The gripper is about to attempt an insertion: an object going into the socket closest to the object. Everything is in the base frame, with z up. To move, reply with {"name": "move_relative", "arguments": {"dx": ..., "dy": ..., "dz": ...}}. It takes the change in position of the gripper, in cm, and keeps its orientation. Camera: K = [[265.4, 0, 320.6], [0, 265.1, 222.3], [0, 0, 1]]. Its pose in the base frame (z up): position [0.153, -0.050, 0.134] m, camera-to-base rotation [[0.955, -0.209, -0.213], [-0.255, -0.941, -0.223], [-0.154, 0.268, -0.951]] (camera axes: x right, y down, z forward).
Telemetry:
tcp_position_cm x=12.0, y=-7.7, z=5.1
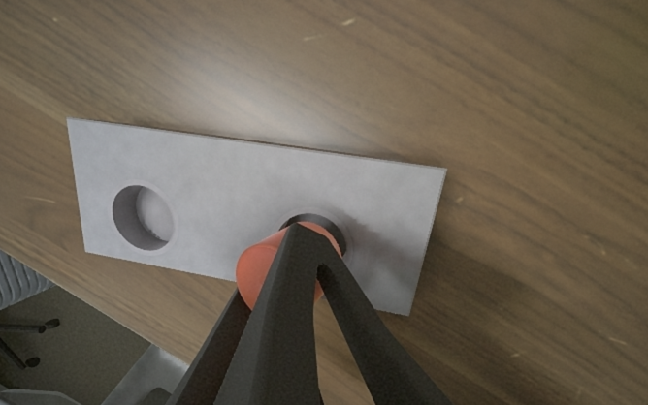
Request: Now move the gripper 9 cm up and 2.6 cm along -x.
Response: {"name": "move_relative", "arguments": {"dx": -2.6, "dy": 0.0, "dz": 9.0}}
